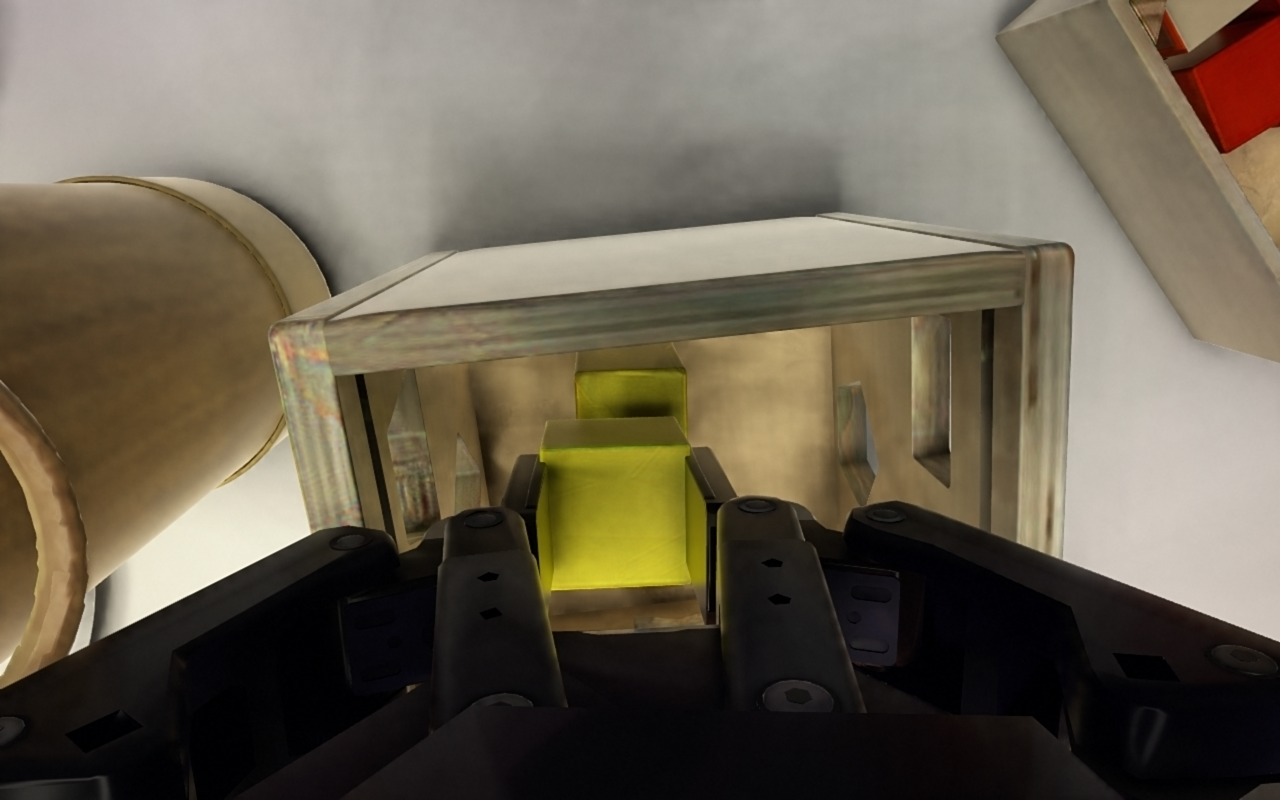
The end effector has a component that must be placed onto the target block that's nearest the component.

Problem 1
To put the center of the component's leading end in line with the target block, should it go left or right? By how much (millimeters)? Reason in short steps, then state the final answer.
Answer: Leading end at (612, 479), target block at (632, 424)
Gap along the axis ≈ 28.1 mm
Pushed straight on, it lands at (610, 442)
Its miss has a component of 23.9 px left
Scale that way ≈ 3.82 px/mm
Offset = 23.9 / 3.82 = 6.3 mm
Answer: 6.3 mm right
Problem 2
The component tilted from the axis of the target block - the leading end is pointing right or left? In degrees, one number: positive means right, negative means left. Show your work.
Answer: Leading end at (612, 479)
20 mm back along its center line: (615, 506)
If it were straight, that would be at (614, 513)
The difference has a component of 2.1 px right
At about 4.86 px/mm, that's 2.1 / 4.86 = 0.4 mm
Its rear end leans asin(0.4 / 20) = 1° that way, so its leading end points left
Answer: -1
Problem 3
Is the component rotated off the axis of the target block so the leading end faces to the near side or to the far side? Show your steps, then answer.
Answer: Leading end at (612, 479)
20 mm back along its center line: (615, 506)
If it were straight, that would be at (614, 513)
The difference has a component of 7.1 px to the near side
At about 4.53 px/mm, that's 7.1 / 4.53 = 1.6 mm
Its rear end leans asin(1.6 / 20) = 5° that way, so its leading end points to the far side
Answer: far side
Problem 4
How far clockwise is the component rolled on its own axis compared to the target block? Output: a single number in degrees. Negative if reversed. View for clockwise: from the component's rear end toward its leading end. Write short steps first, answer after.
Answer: Across its leading end, its midline runs from (548, 481) to (676, 477)
Matched to the target block, that would run from (548, 482) to (676, 476)
So it's rolled about 1° clockwise
Answer: 1
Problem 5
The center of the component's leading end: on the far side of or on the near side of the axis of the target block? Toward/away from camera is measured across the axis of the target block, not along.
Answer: far side
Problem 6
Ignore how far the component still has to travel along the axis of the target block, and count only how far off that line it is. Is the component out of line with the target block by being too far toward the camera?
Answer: No
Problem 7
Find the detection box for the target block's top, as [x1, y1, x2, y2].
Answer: [573, 368, 689, 479]
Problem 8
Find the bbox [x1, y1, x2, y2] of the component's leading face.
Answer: [545, 415, 676, 542]
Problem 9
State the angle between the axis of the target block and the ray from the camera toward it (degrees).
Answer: 17
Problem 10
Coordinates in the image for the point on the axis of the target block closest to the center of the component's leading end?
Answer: (637, 459)
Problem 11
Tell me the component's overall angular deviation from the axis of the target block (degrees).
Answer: 5
